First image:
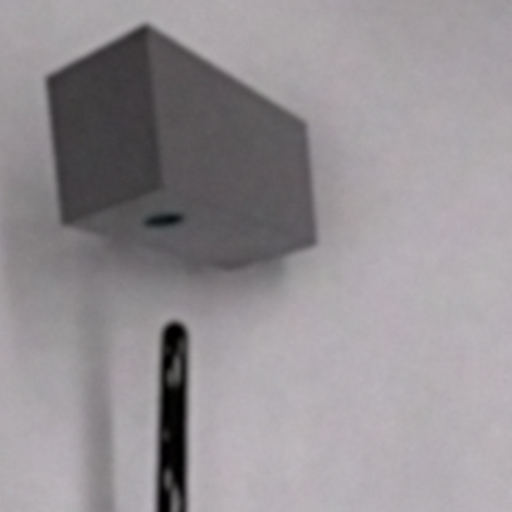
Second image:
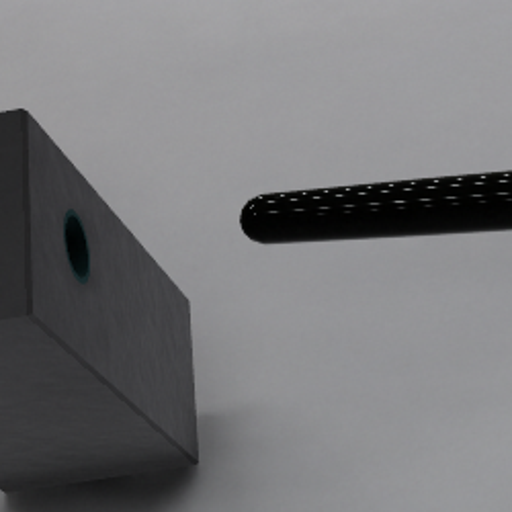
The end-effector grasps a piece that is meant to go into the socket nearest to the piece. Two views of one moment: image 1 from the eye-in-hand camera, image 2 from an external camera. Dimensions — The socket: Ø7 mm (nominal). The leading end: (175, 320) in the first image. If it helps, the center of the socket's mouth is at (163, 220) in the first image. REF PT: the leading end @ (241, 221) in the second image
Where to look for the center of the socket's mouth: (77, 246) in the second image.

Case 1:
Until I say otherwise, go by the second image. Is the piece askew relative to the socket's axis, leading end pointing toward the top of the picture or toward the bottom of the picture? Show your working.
Leading end at (241, 221)
20 mm back along its center line: (418, 207)
If it were straight, that would be at (419, 192)
The difference has a component of 14.9 px toward the bottom of the picture
At about 9.28 px/mm, that's 14.9 / 9.28 = 1.6 mm
Its back end leans asin(1.6 / 20) = 5° that way, so its leading end points toward the top of the picture
So: Up

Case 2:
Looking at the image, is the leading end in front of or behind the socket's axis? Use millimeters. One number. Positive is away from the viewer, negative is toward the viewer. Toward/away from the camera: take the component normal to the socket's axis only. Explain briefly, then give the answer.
The second image: leading end at (241, 221), socket at (77, 246)
The first image: leading end at (175, 320), socket at (163, 220)
Let g be the gap along the axis, d the offset away from the second image's camera, and s the offset downward in the second image
s ≈ 0.2 mm
In the second image it looks 18.0 mm out along the axis: 0.95 g + 0.3 d = 18.0
In the first image it looks 0.2 mm across the axis (right is positive): 0.86 d - 0.51 s = 0.2
Solving: g = 18.8 mm, d = 0.4 mm
So: 0.4

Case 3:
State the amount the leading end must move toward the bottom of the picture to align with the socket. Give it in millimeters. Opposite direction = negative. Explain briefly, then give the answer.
Leading end at (241, 221), socket at (77, 246)
Gap along the axis ≈ 18.8 mm
Pushed straight in, it lands at (78, 248)
Its miss has a component of 1.7 px toward the bottom of the picture
Scale that way ≈ 9.02 px/mm
Offset = 1.7 / 9.02 = 0.2 mm
So: -0.2

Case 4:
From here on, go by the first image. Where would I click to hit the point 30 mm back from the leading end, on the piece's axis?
(172, 477)

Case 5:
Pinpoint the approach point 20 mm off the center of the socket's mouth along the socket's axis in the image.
(174, 326)

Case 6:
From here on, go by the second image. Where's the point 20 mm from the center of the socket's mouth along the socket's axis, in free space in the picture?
(251, 218)

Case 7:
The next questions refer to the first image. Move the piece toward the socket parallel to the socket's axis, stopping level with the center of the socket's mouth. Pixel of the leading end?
(164, 221)

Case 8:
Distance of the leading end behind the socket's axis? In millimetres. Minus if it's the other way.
0.3
